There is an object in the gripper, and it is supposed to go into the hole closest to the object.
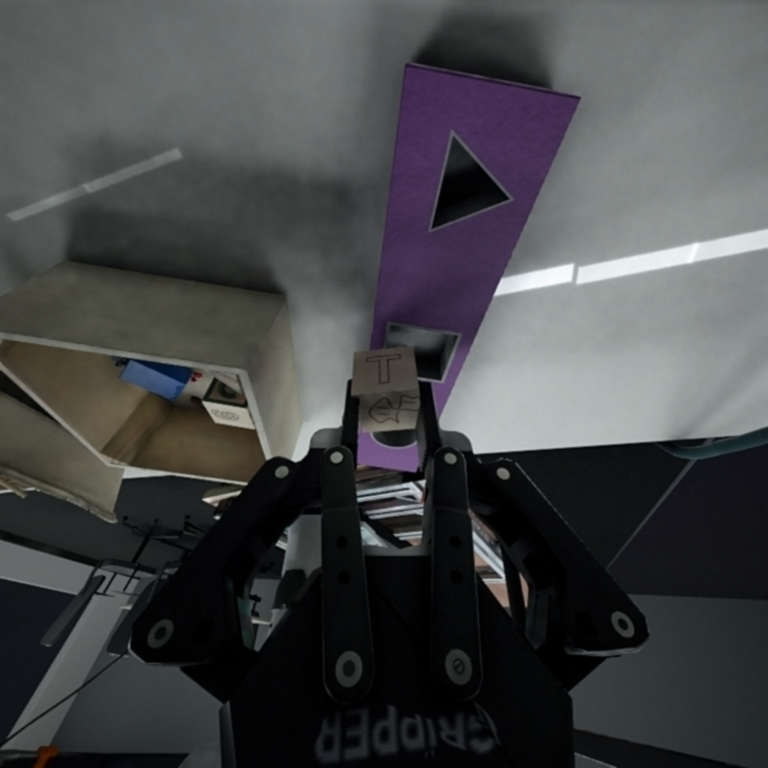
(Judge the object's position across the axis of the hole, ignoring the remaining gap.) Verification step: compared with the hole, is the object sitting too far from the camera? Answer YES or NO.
YES
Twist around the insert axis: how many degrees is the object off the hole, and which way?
15°, counterclockwise
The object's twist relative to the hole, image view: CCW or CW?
CCW
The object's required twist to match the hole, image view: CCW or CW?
CW
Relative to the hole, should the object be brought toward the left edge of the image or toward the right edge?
It should be brought toward the right edge.
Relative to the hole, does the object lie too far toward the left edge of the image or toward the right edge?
It lies too far toward the left edge.
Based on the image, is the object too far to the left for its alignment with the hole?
Yes
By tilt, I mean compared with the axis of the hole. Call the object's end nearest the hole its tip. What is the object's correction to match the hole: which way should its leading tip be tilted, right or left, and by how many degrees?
Right, 6 degrees
